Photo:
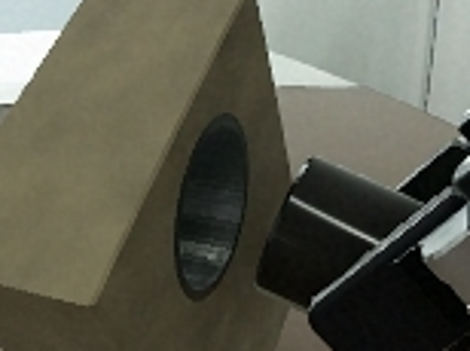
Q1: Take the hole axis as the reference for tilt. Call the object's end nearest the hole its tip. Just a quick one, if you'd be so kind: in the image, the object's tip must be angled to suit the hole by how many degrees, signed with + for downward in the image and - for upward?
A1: +12°

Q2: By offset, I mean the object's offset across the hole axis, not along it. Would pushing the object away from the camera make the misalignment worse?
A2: Yes

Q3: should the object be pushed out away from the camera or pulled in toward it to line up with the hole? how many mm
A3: pulled in toward the camera, 18 mm

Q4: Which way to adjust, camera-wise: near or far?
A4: Near.

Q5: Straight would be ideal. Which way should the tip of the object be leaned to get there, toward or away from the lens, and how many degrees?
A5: Away from the lens, 8°
